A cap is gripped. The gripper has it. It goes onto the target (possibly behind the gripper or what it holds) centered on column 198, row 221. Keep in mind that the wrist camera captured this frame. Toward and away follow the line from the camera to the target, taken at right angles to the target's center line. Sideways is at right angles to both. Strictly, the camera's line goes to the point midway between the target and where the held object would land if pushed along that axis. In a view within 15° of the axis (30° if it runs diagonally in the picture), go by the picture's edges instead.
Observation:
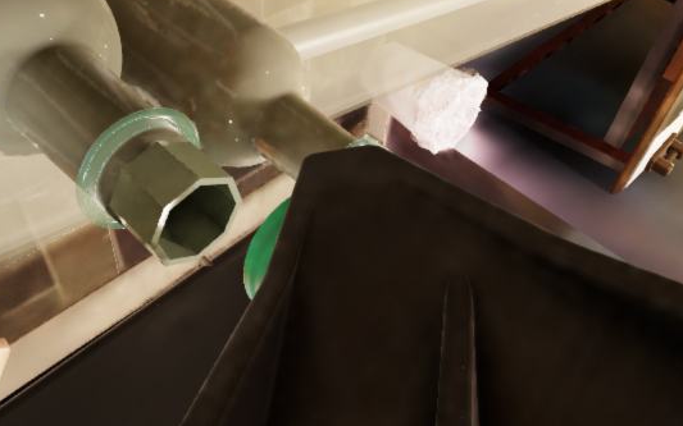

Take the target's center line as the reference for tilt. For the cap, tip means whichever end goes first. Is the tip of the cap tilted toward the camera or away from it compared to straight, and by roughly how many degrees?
Away from the camera, 16.6°
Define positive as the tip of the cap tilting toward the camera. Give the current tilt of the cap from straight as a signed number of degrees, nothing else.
-16.6
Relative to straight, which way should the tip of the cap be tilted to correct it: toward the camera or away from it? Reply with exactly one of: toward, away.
toward
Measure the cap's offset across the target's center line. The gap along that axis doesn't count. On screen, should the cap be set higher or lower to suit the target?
lower
